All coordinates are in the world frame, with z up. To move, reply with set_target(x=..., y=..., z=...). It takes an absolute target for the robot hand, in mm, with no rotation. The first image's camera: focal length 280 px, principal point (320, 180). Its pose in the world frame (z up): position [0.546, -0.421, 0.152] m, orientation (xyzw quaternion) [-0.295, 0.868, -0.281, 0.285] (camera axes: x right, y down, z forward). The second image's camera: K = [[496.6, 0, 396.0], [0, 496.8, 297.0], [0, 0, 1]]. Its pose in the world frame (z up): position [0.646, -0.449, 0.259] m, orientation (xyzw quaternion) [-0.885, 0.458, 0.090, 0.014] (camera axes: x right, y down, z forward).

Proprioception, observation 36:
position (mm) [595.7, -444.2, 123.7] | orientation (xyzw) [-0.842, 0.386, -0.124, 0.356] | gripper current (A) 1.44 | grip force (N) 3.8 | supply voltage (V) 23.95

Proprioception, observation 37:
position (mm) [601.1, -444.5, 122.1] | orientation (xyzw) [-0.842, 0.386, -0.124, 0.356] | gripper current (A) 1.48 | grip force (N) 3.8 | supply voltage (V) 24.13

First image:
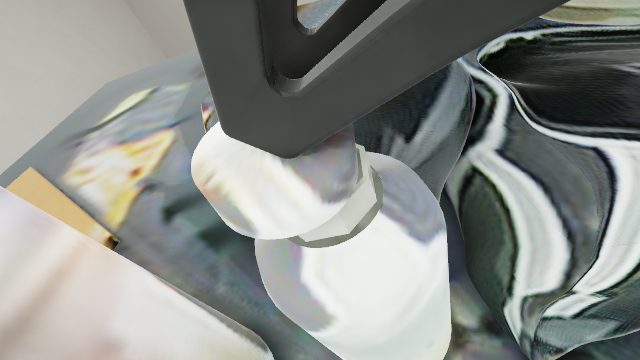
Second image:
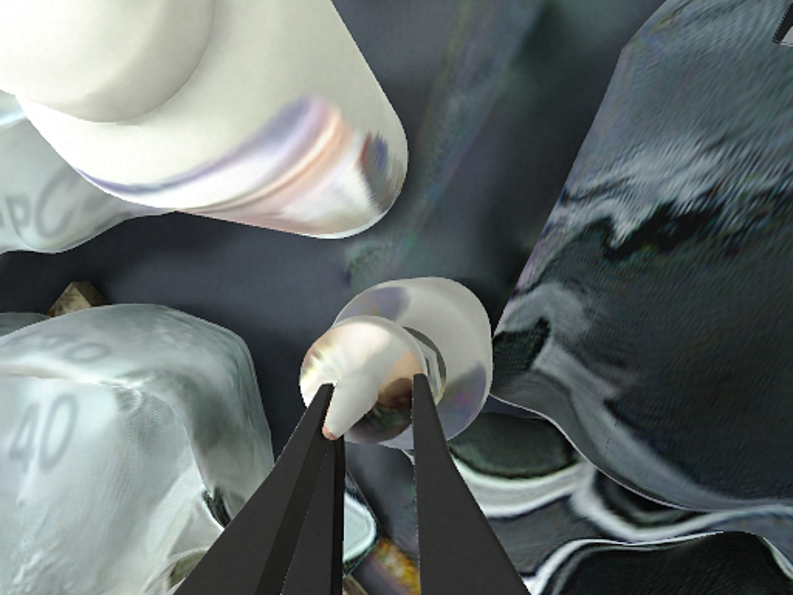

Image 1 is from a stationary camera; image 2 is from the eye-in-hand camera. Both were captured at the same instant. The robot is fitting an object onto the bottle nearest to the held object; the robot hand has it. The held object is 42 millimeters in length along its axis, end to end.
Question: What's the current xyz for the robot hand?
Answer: [601.1, -444.5, 122.1]

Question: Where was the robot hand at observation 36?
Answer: [595.7, -444.2, 123.7]
